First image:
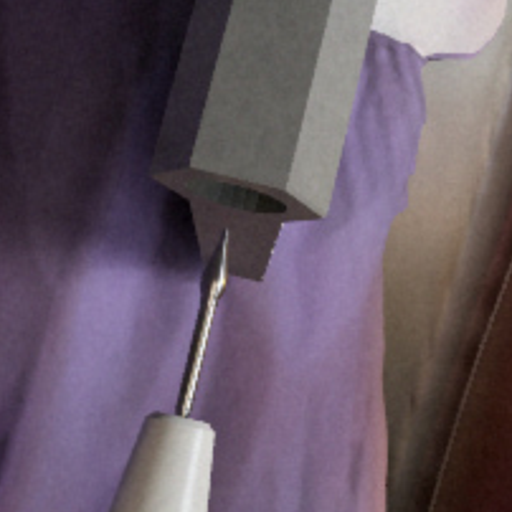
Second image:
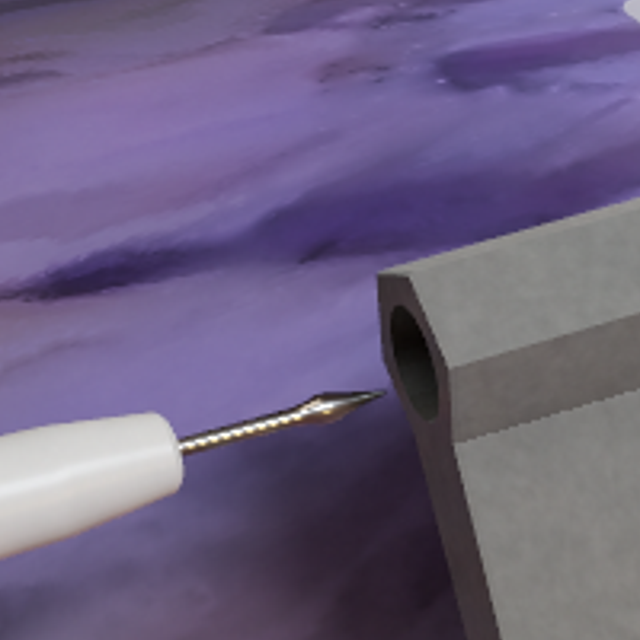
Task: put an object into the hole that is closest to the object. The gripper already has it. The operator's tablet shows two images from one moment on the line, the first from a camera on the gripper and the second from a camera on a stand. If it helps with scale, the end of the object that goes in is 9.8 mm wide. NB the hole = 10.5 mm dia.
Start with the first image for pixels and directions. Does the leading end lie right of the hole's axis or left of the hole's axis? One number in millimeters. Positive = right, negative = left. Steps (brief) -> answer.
Leading end at [226, 228], hole at [236, 197]
Gap along the axis ≈ 3.0 mm
Pushed straight in, it lands at [233, 200]
Its miss has a component of 2.3 px left
Scale that way ≈ 9.83 px/mm
Offset = 2.3 / 9.83 = 0.2 mm
Answer: -0.2
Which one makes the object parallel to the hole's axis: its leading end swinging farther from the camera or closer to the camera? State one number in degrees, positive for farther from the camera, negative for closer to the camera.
-1
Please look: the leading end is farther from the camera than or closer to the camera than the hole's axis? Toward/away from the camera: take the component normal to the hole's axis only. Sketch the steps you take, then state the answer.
The first image: leading end at [226, 228], hole at [236, 197]
The second image: leading end at [385, 391], hole at [414, 363]
Let g be the gap along the axis, d the offset away from the first image's camera, and s the offset to the right in the first image
s ≈ -0.2 mm
In the first image it looks 3.3 mm out along the axis: 0.98 g + 0.22 d = 3.3
In the second image it looks 1.6 mm across the axis (down is positive): 0.98 d + 0.18 s = 1.6
Solving: g = 3.0 mm, d = 1.7 mm
Answer: farther
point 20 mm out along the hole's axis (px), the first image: [186, 392]
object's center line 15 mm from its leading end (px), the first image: [192, 373]
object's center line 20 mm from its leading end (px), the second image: [165, 452]
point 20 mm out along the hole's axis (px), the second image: [195, 427]
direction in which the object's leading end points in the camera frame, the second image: [0.92, -0.26, 0.28]
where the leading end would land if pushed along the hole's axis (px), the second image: [417, 382]
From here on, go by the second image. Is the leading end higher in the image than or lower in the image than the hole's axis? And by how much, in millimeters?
1.6 mm lower
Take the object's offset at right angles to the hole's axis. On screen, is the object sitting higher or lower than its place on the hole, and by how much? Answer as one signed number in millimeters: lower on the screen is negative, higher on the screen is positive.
-1.6 mm
